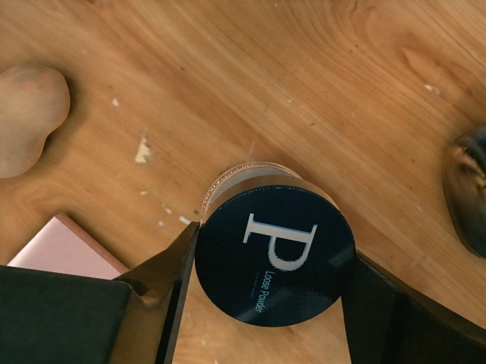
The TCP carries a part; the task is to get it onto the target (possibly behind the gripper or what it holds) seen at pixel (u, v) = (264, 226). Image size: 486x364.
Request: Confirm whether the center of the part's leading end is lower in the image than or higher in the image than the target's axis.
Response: lower
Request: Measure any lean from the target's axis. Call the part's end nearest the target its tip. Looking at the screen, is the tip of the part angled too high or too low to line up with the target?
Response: Too high
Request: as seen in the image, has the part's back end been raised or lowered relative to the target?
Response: it's been lowered.
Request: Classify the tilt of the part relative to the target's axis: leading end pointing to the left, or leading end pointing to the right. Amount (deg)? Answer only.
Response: right, 5°
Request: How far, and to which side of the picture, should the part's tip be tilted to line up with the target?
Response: 5° to the left
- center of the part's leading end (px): (272, 244)
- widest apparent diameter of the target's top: 121 px
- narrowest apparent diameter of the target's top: 117 px
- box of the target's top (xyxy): [204, 166, 322, 284]
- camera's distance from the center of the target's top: 17.7 cm
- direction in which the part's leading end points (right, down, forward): [-0.01, -0.32, 0.95]
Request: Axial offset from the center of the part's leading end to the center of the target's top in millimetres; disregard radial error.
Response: Unclear from nearly end-on: probably 9 to 28 mm. A side view would help.
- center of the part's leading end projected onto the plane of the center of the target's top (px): (265, 236)
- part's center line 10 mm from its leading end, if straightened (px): (277, 250)
